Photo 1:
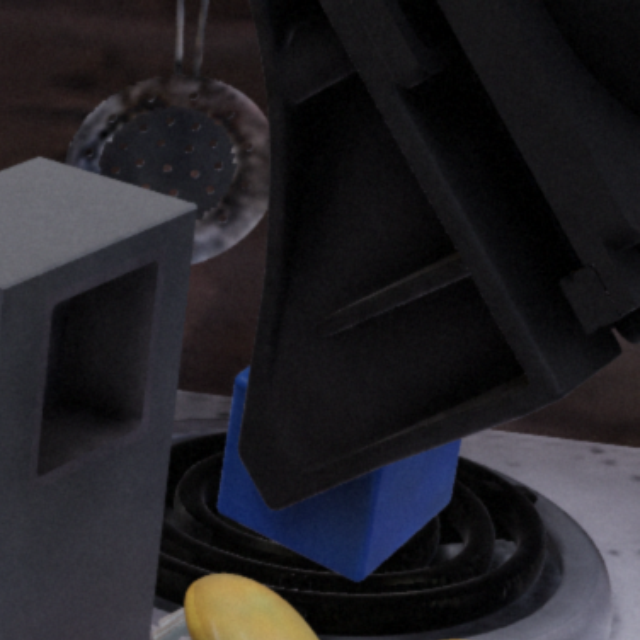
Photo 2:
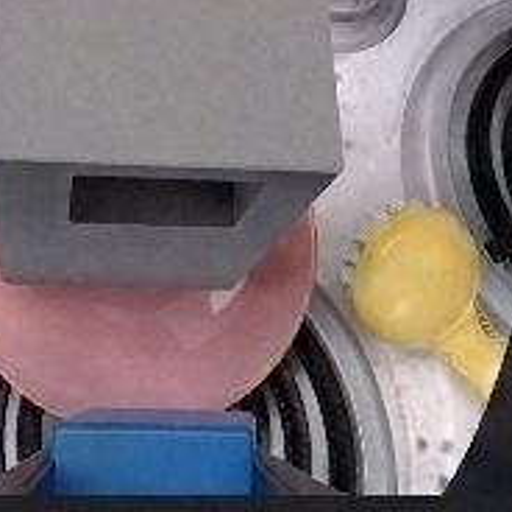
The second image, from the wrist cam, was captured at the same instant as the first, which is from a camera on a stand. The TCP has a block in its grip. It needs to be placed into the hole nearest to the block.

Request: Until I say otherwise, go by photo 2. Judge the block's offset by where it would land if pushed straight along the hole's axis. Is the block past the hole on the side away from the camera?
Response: No
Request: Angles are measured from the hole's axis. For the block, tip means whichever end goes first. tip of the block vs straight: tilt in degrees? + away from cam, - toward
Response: -8°
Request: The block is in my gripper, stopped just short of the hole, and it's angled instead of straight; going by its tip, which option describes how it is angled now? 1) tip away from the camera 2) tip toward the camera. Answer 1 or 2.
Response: 2
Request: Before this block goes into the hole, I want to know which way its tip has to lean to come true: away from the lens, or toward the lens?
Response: Away from the lens
